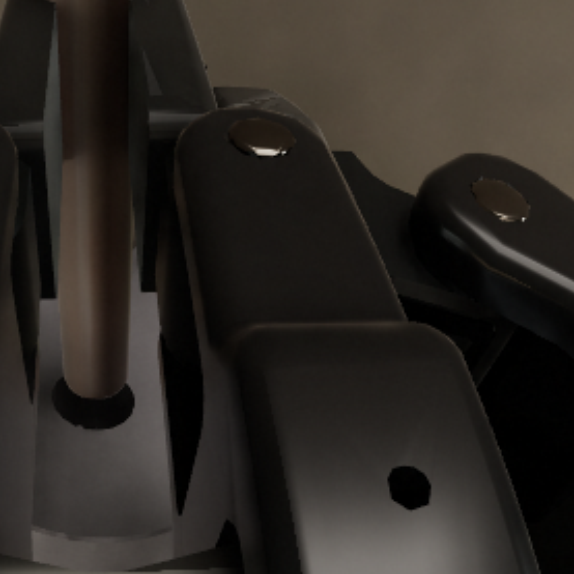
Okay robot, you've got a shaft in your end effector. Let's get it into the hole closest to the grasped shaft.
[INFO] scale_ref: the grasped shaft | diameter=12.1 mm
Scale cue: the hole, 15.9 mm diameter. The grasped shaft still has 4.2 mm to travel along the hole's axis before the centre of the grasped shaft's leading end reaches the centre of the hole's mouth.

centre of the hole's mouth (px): [93, 398]
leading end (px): [96, 376]
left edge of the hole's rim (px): [52, 391]
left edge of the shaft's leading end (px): [64, 374]
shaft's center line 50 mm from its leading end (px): [91, 138]
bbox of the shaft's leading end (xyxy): [64, 353, 128, 401]
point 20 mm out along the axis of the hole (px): [105, 319]
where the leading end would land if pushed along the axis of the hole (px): [93, 391]
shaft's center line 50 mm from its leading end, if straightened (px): [133, 132]
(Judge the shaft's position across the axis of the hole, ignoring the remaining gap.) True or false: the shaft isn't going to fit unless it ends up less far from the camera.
True
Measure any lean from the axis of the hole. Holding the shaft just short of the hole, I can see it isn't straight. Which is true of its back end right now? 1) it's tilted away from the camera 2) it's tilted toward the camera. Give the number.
2
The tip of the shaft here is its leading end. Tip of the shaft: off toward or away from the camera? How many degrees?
Away, 4°
